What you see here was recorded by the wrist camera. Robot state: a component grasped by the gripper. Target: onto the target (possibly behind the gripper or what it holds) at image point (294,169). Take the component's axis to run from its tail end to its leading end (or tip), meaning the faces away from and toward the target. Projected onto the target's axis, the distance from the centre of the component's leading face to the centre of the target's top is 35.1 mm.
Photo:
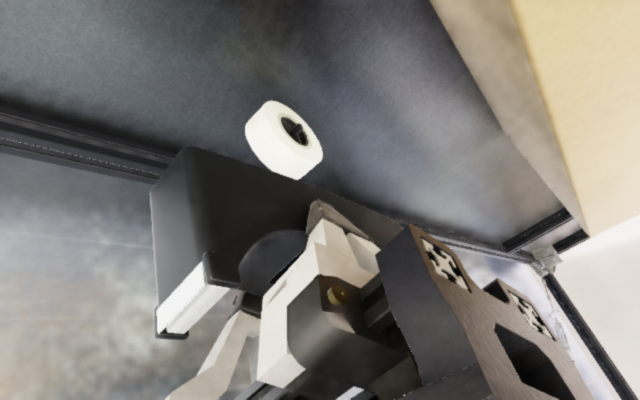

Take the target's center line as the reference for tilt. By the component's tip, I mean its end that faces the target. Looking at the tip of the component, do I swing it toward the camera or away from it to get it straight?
Toward
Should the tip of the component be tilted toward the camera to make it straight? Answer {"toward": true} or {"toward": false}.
{"toward": true}
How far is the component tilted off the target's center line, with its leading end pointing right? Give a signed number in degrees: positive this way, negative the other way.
-4
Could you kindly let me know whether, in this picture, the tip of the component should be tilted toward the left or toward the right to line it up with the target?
The tip should be tilted toward the right.
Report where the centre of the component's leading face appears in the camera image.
[297, 220]
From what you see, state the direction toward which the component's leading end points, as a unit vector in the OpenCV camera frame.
[-0.33, -0.69, 0.65]
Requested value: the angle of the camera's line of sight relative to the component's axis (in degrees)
51
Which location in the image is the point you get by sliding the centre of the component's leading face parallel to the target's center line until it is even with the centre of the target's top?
[283, 173]
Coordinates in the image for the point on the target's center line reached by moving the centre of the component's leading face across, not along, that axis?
[309, 215]
